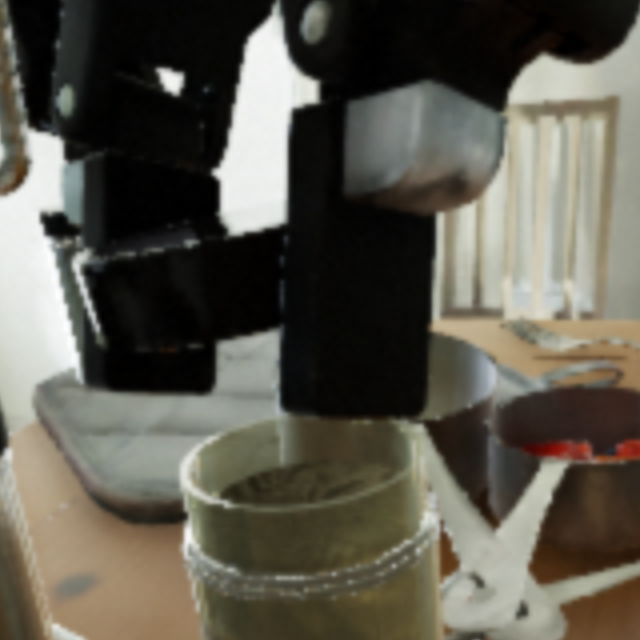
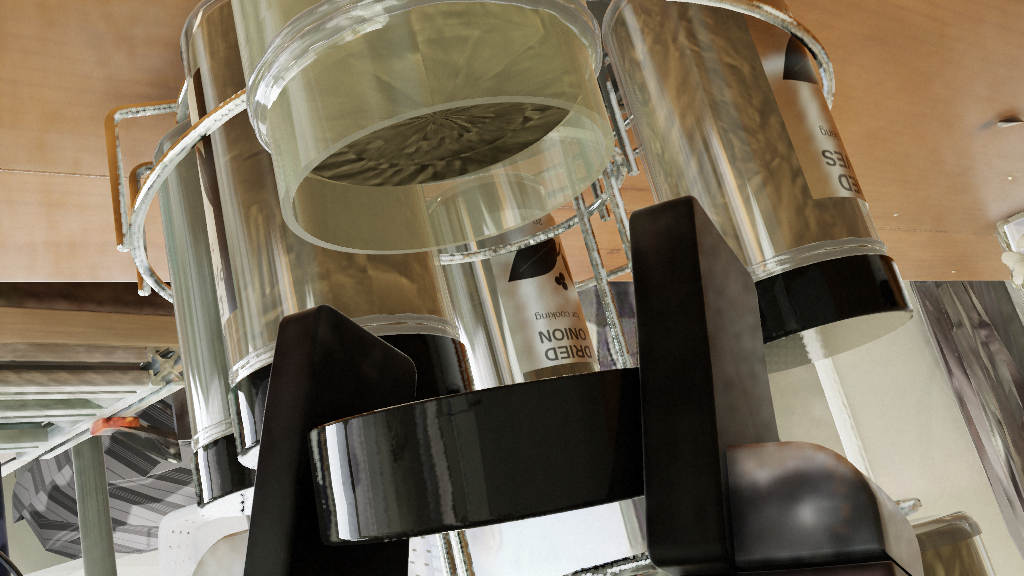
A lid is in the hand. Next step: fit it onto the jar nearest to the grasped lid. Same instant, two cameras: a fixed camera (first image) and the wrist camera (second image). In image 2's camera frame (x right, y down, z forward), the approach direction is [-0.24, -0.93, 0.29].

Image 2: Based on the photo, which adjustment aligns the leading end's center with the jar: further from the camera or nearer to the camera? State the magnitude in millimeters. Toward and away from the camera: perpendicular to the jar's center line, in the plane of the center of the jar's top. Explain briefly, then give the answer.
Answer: Image 2: leading end at [502, 402], jar at [452, 187]
Image 1: leading end at [249, 305], jar at [303, 454]
Let g be the gap along the axis, d the offset away from image 2's camera, and s the offset to the right in image 2
s ≈ -0.2 mm
In image 2 it looks 25.6 mm out along the axis: 0.91 g + 0.41 d = 25.6
In image 1 it looks -5.1 mm across the axis (right is positive): -0.98 d + 0.21 s = -5.1
Solving: g = 25.8 mm, d = 5.2 mm
Answer: 5.2 mm nearer
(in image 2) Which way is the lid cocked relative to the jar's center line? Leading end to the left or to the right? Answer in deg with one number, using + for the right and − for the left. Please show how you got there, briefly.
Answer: Leading end at [502, 402]
10 mm back along its center line: [517, 488]
If it were straight, that would be at [523, 486]
The difference has a component of 6.3 px to the left
At about 8.76 px/mm, that's 6.3 / 8.76 = 0.7 mm
Its back end leans asin(0.7 / 10) = 4° that way, so its leading end points to the right
Answer: 4
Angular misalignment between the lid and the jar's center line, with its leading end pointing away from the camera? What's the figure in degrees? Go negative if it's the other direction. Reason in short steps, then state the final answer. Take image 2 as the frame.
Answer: Leading end at [502, 402]
10 mm back along its center line: [517, 488]
If it were straight, that would be at [523, 486]
The difference has a component of 0.7 px further from the camera
At about 0.71 px/mm, that's 0.7 / 0.71 = 1.0 mm
Its back end leans asin(1.0 / 10) = 6° that way, so its leading end points nearer to the camera
Answer: -6
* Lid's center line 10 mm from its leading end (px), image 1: [232, 238]
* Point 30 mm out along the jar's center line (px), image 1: [279, 272]
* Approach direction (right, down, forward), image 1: [0.07, 0.90, 0.43]
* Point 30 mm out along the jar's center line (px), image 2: [511, 431]
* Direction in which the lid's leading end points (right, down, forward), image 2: [-0.17, -0.97, 0.19]
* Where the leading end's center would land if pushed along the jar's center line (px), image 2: [454, 203]
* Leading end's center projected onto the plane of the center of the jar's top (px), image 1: [272, 460]
